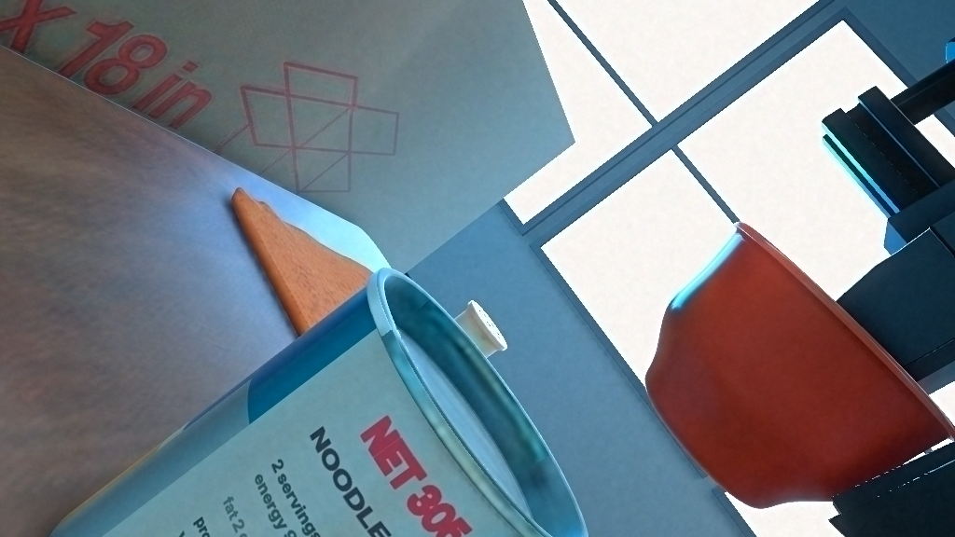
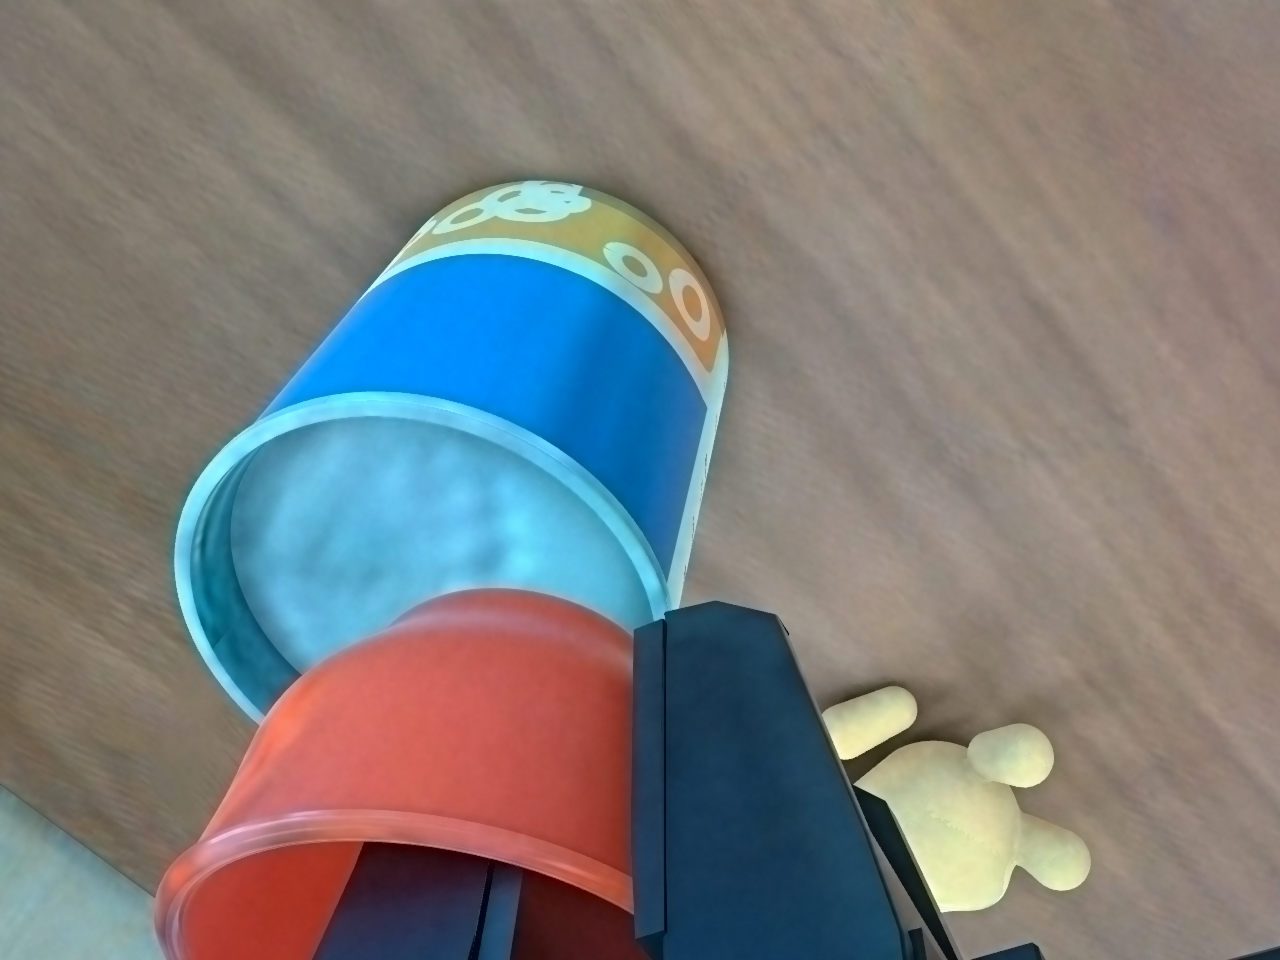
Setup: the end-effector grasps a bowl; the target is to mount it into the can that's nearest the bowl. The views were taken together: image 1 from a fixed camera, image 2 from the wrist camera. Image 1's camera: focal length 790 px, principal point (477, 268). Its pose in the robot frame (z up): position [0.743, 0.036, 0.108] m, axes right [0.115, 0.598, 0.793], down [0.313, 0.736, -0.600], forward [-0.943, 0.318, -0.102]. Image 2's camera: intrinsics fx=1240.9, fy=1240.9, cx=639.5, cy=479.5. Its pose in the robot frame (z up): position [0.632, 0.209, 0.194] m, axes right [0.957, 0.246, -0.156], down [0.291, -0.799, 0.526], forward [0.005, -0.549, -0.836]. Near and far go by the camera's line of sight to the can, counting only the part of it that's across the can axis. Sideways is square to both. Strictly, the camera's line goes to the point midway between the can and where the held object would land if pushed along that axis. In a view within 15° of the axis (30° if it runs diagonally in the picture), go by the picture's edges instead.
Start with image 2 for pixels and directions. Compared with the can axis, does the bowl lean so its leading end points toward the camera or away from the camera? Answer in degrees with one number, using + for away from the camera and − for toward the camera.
-8.4
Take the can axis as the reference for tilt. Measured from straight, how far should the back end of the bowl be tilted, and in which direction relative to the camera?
8.4°, toward the camera
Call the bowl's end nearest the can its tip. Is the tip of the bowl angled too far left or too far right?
Too far left
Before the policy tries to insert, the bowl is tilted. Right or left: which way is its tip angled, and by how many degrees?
Left, 5.0 degrees
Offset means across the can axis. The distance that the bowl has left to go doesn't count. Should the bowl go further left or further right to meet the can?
left
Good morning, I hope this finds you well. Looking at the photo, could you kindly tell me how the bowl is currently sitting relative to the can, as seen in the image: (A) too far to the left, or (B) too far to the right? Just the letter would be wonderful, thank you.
B
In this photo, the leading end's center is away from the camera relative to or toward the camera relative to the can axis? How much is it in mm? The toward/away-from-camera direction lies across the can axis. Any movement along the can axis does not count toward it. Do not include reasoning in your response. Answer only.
toward, 24 mm
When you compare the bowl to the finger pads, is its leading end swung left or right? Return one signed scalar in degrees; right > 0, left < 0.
8.9
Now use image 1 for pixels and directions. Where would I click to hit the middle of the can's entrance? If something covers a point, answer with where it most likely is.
(486, 403)
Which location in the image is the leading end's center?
(696, 444)
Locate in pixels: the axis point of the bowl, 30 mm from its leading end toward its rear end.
(833, 329)
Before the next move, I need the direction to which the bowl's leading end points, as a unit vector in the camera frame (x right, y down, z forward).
[-0.70, 0.69, 0.21]
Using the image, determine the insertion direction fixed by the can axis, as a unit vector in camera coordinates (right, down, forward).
[-0.79, 0.60, 0.10]
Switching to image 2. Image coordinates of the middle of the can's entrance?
(419, 627)
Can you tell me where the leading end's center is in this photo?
(527, 678)
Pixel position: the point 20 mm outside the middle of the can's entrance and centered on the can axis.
(364, 740)
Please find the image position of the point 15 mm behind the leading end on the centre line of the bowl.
(494, 811)
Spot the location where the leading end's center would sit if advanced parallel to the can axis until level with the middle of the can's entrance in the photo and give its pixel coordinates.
(580, 526)
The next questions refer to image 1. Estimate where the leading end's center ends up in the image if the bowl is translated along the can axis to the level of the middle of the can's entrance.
(572, 531)
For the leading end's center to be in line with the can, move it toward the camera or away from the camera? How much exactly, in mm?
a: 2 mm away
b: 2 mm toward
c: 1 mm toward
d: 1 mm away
a
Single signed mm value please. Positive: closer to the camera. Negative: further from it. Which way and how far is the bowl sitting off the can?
2
